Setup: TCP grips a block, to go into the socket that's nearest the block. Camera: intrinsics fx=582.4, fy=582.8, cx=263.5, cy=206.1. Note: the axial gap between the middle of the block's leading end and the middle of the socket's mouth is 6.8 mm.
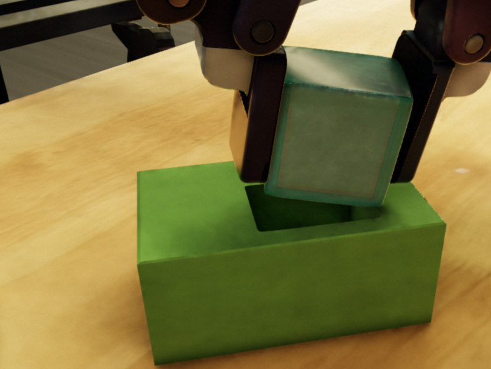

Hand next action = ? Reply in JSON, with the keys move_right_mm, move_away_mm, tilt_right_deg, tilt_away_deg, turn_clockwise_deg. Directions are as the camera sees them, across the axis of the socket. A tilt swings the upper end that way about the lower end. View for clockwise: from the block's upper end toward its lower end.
{"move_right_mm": -2.8, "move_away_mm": -2.1, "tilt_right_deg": -9, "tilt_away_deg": 7, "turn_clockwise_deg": -10}
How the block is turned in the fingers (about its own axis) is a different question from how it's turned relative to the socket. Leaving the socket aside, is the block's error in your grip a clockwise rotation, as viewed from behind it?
Yes
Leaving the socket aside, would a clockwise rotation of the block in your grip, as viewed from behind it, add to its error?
Yes
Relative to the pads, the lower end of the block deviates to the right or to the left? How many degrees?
right, 0.9°
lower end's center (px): (319, 177)
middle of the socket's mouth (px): (309, 200)
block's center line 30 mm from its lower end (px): (340, 83)
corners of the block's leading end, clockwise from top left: (263, 148), (368, 158), (381, 209), (263, 198)
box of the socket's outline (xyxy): [243, 173, 382, 233]
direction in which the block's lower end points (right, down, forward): [-0.12, 0.78, 0.62]
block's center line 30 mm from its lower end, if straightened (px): (321, 77)
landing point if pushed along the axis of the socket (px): (318, 197)
